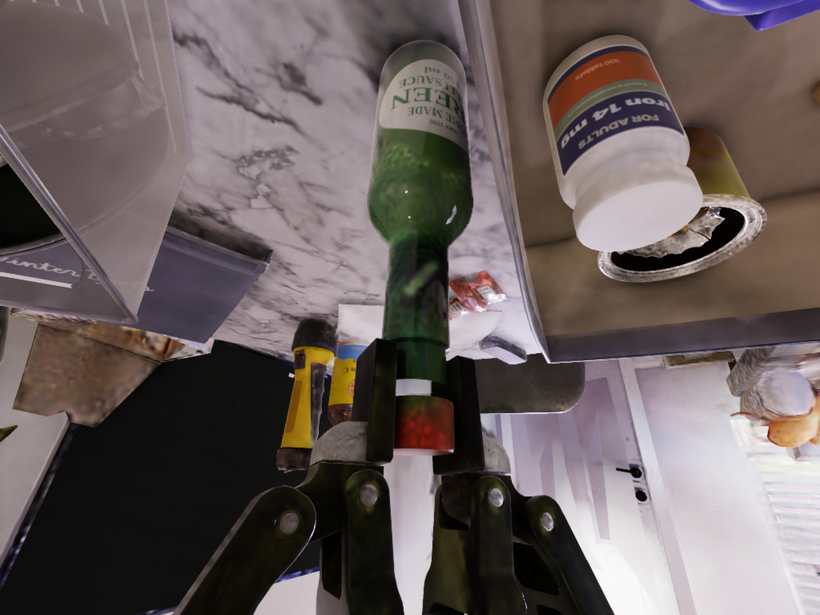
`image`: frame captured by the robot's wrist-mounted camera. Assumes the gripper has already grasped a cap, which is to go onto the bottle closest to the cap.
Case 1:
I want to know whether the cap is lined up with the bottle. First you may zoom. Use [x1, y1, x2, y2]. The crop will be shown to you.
[340, 340, 480, 480]
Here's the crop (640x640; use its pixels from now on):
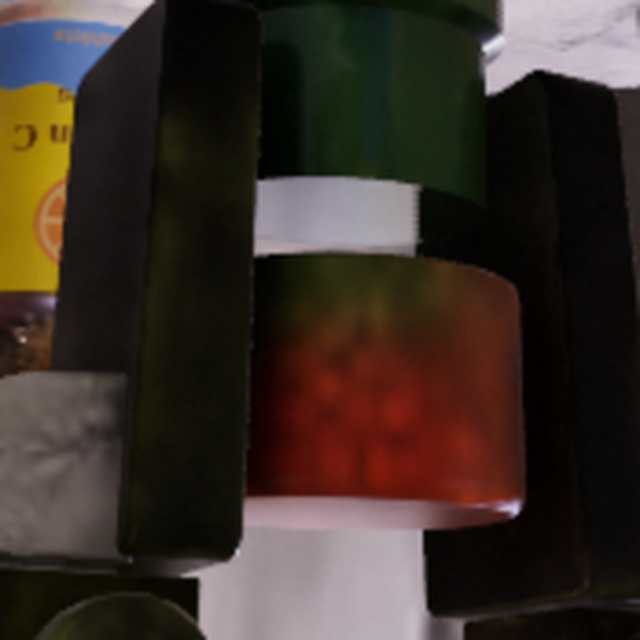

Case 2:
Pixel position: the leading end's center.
(342, 291)

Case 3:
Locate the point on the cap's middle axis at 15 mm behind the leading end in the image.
(339, 511)

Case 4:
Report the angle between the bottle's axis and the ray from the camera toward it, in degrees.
77 degrees

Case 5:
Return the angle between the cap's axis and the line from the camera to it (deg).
78 degrees

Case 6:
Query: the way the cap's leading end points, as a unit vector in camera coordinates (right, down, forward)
[0.02, -0.88, 0.47]

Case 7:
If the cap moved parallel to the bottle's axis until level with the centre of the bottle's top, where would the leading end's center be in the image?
(345, 210)

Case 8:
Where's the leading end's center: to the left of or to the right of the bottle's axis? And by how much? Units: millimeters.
0 mm

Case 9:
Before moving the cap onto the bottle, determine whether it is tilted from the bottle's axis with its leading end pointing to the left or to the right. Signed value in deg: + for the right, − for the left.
-1

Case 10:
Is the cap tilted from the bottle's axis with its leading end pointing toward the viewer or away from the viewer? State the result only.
Away

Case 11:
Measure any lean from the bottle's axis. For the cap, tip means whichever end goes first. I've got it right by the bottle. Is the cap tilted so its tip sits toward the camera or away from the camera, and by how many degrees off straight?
Tip away from the camera, 2°
